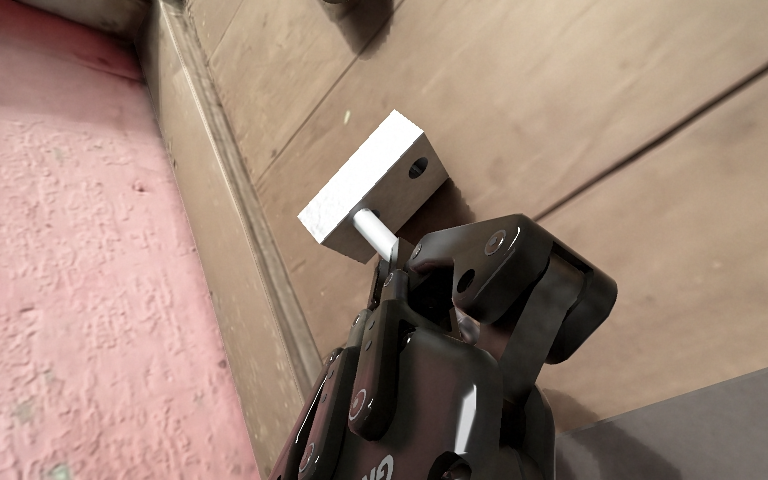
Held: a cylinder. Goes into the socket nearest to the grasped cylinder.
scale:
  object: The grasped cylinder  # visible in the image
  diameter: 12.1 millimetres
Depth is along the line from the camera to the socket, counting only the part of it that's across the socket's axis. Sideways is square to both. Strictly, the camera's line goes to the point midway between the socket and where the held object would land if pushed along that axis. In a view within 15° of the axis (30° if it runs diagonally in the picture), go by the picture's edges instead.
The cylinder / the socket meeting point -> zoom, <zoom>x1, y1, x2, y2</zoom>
<zoom>310, 170, 410, 270</zoom>
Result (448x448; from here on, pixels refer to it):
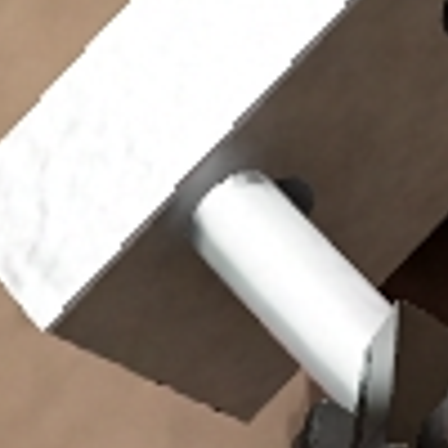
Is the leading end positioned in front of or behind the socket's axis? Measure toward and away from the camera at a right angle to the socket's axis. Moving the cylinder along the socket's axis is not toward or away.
In front
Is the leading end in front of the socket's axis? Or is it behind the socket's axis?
In front
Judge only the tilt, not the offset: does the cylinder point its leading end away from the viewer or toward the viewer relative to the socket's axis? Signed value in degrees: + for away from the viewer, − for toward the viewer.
-6
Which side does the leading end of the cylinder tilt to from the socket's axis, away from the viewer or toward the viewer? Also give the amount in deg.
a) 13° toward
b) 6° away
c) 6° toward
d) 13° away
c
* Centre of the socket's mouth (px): [270, 221]
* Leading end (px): [226, 208]
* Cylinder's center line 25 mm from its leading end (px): [360, 350]
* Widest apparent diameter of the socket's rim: 111 px
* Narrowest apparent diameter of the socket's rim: 59 px
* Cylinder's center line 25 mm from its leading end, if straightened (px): [354, 343]
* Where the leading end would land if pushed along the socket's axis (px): [223, 205]
